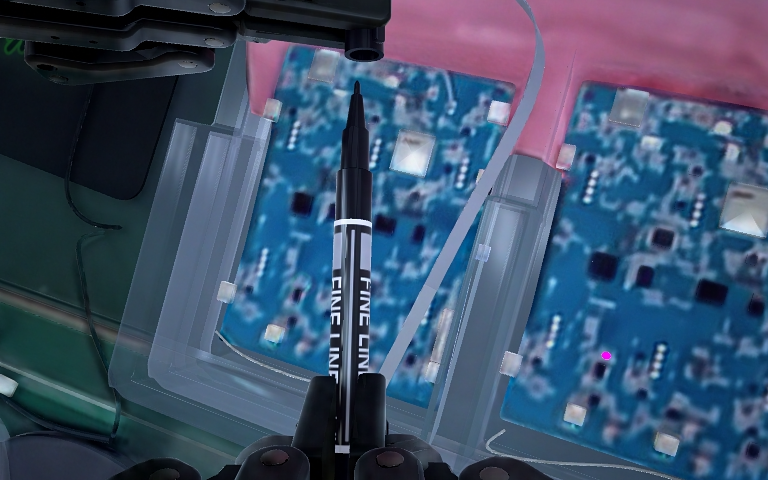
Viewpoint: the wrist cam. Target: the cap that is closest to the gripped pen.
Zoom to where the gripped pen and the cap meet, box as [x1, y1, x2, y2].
[280, 0, 480, 200]
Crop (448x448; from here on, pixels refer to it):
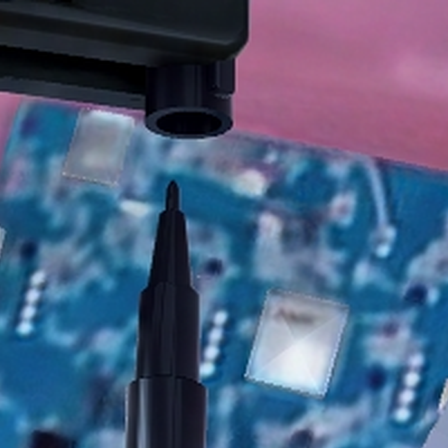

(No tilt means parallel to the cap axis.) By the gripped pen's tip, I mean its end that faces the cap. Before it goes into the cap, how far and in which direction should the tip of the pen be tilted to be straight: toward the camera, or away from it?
6° toward the camera

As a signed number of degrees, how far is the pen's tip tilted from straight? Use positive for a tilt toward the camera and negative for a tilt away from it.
-6°

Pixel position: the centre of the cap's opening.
(188, 122)

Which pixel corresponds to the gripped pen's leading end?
(173, 181)

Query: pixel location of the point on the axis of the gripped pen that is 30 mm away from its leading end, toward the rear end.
(165, 417)

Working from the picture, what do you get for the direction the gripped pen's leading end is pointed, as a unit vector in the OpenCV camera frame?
[0.02, -0.98, 0.19]

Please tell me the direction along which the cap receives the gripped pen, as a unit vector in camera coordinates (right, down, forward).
[0.02, -1.00, 0.08]

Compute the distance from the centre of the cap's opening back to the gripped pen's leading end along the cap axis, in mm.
7.5 mm

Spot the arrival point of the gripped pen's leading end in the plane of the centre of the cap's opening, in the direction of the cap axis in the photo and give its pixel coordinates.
(174, 121)
